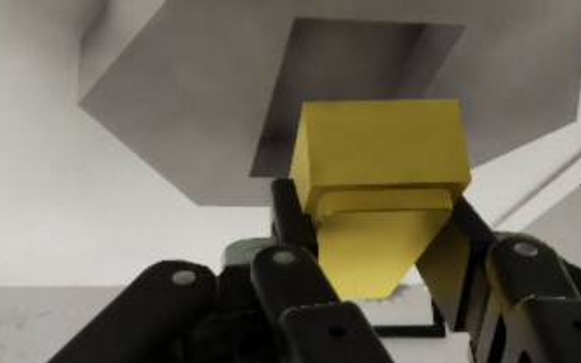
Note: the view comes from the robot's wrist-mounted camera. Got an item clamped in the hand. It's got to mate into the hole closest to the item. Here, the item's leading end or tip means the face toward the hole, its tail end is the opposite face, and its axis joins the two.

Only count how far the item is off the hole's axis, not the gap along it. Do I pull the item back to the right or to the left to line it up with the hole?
left

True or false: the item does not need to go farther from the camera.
True

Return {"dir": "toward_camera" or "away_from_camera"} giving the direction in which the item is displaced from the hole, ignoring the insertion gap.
{"dir": "away_from_camera"}

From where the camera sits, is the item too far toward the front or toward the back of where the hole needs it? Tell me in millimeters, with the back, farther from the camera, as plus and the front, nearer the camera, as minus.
+5.5 mm

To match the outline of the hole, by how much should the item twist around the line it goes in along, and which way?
Clockwise, 6°.

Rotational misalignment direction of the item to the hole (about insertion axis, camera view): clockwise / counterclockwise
counterclockwise
